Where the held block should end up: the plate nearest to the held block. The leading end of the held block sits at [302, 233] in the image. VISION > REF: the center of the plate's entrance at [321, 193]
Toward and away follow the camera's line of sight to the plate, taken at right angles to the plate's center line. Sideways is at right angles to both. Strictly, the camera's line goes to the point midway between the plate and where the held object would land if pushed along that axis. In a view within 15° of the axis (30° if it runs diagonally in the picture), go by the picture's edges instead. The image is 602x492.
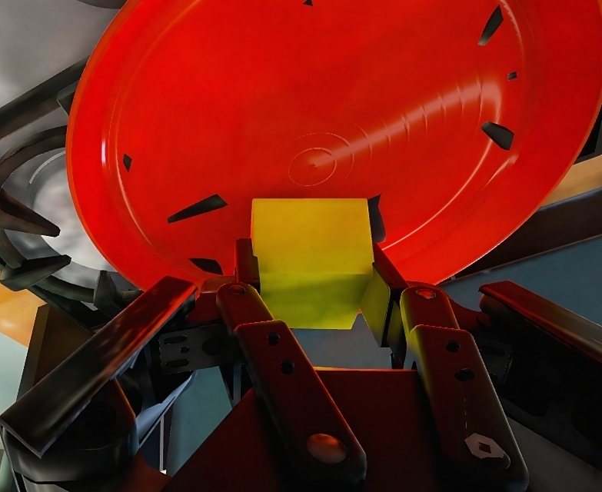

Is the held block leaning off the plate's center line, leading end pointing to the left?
No
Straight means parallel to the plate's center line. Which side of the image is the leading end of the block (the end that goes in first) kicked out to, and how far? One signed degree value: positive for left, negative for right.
-6°
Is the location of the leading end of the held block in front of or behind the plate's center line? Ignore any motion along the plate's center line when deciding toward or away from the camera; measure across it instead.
Behind
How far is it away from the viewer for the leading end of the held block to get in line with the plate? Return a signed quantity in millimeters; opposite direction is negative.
-11.9
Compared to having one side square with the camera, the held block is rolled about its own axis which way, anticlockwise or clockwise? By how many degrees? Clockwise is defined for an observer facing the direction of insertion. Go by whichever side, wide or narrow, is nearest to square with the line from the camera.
Clockwise, 11°
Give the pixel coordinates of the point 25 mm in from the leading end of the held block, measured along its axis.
[309, 287]
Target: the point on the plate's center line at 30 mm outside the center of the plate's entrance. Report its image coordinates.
[342, 254]
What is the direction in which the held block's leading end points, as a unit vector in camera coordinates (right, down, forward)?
[0.04, -0.78, 0.62]
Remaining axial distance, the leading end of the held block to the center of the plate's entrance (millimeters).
6.1 mm
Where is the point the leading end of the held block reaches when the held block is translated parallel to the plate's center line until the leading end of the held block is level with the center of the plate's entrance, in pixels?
[299, 222]
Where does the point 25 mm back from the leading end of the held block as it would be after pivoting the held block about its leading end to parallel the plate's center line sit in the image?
[316, 285]
